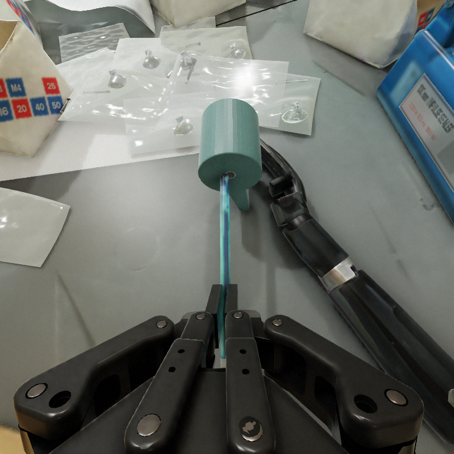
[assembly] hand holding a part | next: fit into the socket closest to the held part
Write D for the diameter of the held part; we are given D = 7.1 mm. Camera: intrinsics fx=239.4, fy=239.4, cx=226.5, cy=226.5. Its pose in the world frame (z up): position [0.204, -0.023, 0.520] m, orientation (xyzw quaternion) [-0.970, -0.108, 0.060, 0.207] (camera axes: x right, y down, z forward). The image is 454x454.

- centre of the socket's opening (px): (230, 175)
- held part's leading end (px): (224, 175)
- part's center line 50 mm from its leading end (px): (225, 233)
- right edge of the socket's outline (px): (235, 175)
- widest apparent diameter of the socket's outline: 10 px
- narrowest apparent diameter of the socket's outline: 6 px
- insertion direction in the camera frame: [0.00, -0.91, 0.42]
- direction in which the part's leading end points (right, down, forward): [-0.01, -0.94, 0.34]
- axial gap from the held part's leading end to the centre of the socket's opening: 0.3 mm
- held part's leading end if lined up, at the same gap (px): (230, 175)
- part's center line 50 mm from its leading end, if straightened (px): (224, 231)
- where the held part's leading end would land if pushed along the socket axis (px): (224, 175)

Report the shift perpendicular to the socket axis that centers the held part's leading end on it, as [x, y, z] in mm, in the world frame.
[4.5, 1.1, -0.3]

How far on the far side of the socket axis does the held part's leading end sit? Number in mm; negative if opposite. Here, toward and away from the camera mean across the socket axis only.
0.0

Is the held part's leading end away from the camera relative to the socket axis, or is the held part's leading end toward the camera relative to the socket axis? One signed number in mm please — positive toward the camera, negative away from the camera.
0.0

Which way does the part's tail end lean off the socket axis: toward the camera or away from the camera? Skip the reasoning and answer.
away

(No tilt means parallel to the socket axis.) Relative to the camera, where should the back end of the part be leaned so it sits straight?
Toward the camera

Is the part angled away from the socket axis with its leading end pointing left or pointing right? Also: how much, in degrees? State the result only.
left, 0.8°

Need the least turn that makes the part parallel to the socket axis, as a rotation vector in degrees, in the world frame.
[-5, -1, 0]

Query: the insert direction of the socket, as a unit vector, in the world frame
[-0.23, 0.97, 0.00]

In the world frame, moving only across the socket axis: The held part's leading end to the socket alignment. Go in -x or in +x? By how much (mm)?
+x, 4.5 mm
